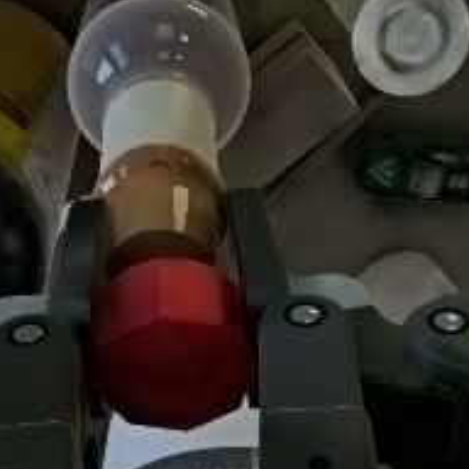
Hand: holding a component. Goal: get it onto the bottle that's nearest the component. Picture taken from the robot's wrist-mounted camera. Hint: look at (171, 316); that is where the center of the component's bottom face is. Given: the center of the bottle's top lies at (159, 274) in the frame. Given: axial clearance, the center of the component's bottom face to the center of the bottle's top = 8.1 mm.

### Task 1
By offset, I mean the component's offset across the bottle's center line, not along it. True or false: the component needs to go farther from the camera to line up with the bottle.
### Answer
False

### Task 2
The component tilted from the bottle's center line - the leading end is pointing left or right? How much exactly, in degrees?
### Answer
0.1° right

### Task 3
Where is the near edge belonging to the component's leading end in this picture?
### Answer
(171, 256)

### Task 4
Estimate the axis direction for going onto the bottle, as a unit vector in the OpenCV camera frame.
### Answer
[0.01, -0.36, 0.93]

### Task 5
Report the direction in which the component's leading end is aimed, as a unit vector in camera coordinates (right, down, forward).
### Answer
[0.01, -0.37, 0.93]

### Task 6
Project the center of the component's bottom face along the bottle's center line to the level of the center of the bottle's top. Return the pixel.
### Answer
(171, 286)
